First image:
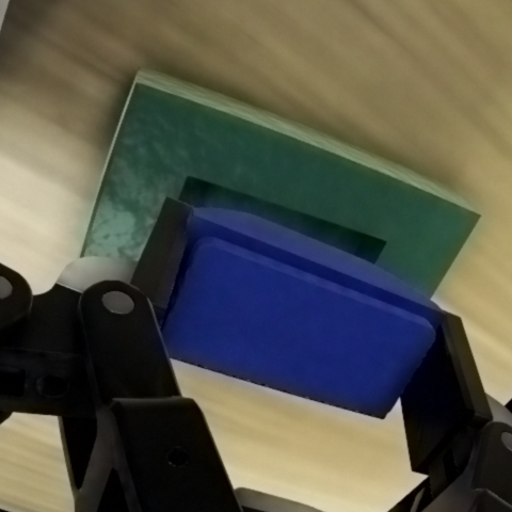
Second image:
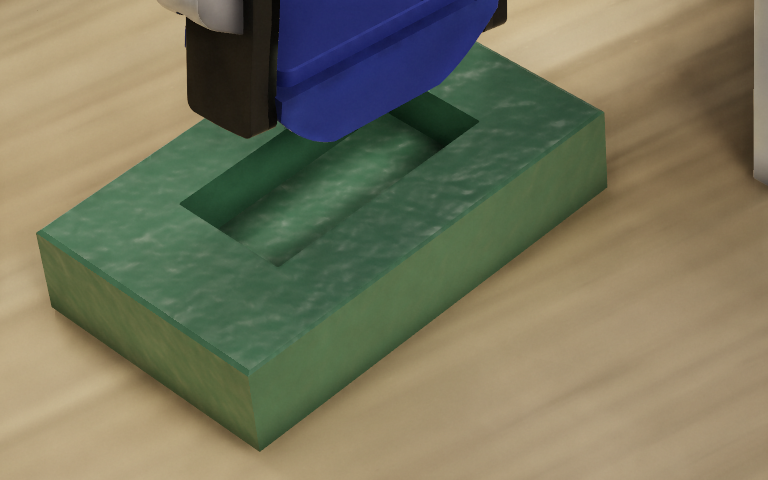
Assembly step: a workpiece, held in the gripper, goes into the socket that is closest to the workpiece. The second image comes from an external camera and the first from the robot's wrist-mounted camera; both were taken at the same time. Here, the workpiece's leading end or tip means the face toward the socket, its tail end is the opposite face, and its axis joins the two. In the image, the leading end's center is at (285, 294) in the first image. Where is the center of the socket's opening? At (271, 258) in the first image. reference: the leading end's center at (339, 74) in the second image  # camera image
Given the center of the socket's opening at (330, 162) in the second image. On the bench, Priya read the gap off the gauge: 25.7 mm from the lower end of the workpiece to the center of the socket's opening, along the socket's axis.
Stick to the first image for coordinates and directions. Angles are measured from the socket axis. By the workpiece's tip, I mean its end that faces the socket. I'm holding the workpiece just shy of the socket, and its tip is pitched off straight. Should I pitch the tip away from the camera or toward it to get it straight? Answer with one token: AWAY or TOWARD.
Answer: TOWARD

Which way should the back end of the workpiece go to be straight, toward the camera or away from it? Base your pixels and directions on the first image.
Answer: Away from the camera, by 8°.

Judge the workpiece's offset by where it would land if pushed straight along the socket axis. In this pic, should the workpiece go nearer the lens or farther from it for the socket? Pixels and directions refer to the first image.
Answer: Farther

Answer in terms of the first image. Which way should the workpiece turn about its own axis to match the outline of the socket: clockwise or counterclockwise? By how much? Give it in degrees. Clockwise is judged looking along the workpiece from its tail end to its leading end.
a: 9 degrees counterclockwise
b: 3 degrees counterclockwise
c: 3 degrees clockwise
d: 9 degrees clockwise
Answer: b

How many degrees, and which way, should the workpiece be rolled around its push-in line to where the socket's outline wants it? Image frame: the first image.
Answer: 3° counterclockwise.
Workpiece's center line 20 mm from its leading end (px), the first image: (300, 332)
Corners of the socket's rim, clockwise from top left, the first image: (187, 175), (387, 241), (340, 325), (149, 277)
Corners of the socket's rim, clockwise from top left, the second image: (178, 203), (379, 63), (480, 121), (277, 267)
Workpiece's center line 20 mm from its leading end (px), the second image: (344, 4)
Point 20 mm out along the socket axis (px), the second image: (322, 94)
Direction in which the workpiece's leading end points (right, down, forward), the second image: [-0.07, 0.73, 0.68]
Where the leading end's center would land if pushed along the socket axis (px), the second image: (349, 161)
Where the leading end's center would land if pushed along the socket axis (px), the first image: (267, 246)
